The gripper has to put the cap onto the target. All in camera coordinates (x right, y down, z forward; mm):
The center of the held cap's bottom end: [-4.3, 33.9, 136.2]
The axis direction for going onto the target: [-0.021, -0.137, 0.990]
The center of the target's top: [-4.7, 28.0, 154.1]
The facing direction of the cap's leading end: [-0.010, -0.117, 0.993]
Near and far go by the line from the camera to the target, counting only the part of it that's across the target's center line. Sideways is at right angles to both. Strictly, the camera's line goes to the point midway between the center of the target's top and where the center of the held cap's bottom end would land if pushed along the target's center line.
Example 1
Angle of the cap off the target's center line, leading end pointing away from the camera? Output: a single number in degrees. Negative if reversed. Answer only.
1
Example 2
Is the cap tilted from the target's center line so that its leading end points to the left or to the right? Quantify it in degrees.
Right, 1°
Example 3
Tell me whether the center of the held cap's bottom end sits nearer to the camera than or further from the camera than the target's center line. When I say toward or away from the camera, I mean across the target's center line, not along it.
Further
